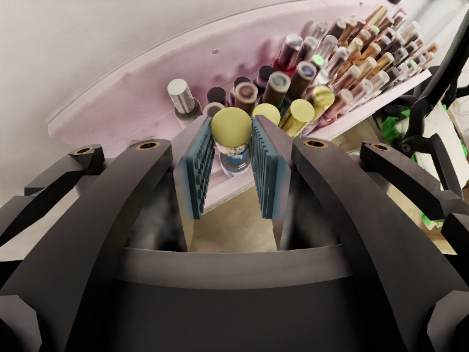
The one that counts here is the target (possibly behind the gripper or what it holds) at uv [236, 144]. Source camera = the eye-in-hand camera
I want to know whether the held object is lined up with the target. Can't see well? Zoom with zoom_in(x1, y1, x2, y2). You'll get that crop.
zoom_in(170, 80, 270, 180)
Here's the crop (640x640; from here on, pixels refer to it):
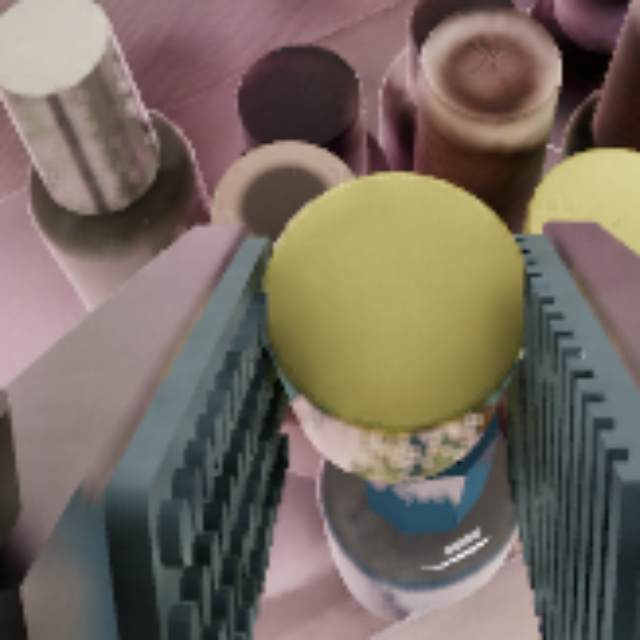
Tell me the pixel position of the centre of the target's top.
(427,412)
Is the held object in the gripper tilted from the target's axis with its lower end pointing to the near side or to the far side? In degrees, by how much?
7.1° to the far side
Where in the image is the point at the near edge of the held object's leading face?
(390,482)
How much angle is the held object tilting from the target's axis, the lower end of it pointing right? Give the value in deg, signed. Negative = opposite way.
-0.7
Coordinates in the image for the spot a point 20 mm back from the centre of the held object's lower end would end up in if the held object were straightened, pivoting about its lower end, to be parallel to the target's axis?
(393,311)
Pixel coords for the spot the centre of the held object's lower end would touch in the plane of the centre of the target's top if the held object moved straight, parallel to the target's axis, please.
(394,410)
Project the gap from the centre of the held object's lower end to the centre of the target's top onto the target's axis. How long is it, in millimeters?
11.1 mm
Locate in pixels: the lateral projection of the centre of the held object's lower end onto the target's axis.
(429,382)
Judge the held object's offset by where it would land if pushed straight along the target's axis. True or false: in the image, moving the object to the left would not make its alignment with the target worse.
False
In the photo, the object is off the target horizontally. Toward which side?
The left side
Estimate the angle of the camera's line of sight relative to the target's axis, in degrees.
16.1
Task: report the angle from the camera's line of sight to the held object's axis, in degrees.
10.3
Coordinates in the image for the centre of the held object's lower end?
(394,380)
